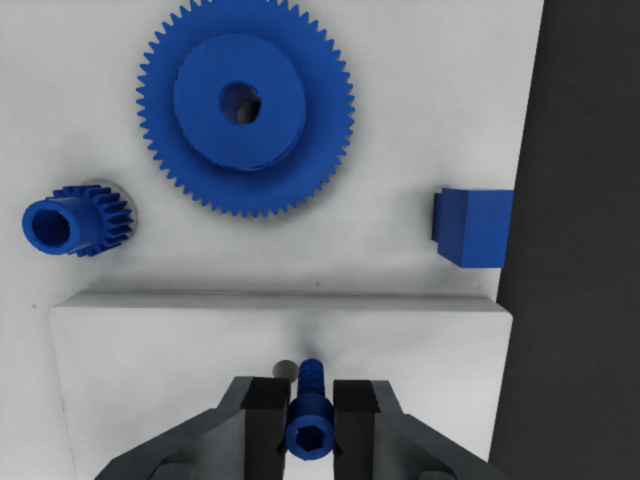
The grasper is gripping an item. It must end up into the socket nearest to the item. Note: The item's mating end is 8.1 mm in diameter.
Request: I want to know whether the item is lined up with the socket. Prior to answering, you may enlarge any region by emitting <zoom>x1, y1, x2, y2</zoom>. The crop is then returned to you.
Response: <zoom>250, 300, 400, 450</zoom>
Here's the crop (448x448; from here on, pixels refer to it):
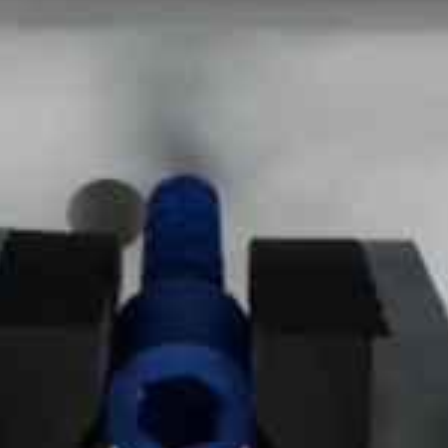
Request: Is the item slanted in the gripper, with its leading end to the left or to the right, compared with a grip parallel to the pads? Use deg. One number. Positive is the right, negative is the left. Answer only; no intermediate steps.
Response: -2
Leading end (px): (182, 205)
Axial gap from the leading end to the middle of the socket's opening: 2.5 mm
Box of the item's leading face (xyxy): [146, 171, 219, 239]
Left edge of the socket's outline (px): (67, 214)
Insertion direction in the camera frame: [-0.03, -0.21, 0.98]
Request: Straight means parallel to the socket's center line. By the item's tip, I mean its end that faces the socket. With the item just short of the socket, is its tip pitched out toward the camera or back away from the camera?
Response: Back away from the camera
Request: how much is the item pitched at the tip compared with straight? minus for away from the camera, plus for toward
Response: -3°
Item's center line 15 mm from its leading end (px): (181, 299)
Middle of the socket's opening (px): (107, 215)
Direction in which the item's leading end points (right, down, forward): [-0.02, -0.17, 0.99]
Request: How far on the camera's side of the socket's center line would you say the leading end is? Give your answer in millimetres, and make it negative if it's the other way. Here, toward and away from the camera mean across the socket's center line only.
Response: 3.4
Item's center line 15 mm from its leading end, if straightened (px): (183, 305)
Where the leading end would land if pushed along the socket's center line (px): (182, 191)
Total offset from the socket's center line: 9.0 mm
